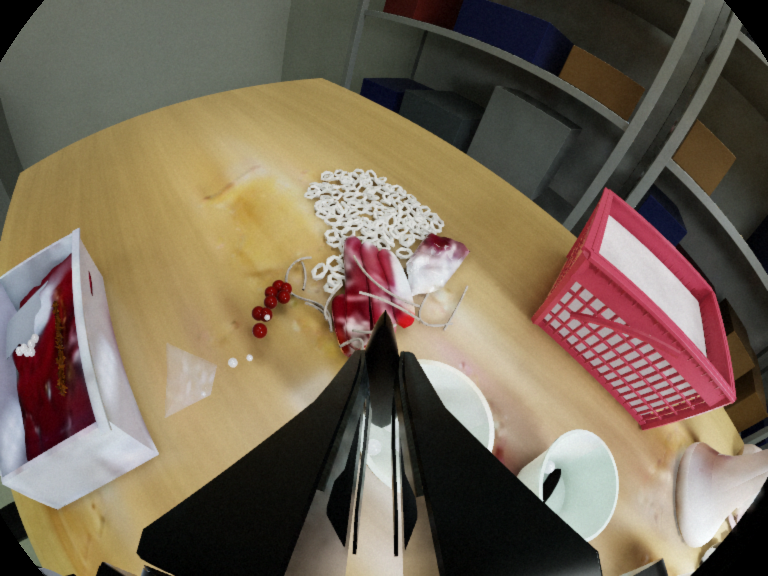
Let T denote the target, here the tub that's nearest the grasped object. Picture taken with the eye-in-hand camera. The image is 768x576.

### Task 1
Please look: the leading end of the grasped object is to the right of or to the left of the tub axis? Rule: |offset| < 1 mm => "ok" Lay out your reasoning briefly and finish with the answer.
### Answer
Leading end at [381, 422], tub at [430, 425]
Gap along the axis ≈ 2.8 mm
Pushed straight in, it lands at [380, 423]
Its miss has a component of 50.3 px left
Scale that way ≈ 1.99 px/mm
Offset = 50.3 / 1.99 = 25.3 mm
Answer: Left
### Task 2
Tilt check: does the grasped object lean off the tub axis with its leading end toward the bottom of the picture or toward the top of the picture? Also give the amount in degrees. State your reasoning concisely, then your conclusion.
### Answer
Leading end at [381, 422]
50 mm back along its center line: [381, 367]
If it were straight, that would be at [415, 387]
The difference has a component of 20.2 px toward the top of the picture
At about 2.82 px/mm, that's 20.2 / 2.82 = 7.2 mm
Its tail end leans asin(7.2 / 50) = 8° that way, so its leading end points toward the bottom of the picture
Answer: 8 degrees down
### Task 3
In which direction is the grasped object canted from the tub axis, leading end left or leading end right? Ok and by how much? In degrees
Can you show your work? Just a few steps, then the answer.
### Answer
Leading end at [381, 422]
50 mm back along its center line: [381, 367]
If it were straight, that would be at [415, 387]
The difference has a component of 32.9 px left
At about 2.97 px/mm, that's 32.9 / 2.97 = 11.1 mm
Its tail end leans asin(11.1 / 50) = 13° that way, so its leading end points right
Answer: 13 degrees right
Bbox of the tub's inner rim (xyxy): [362, 364, 488, 492]
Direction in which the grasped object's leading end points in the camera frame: [-0.01, 0.73, 0.69]
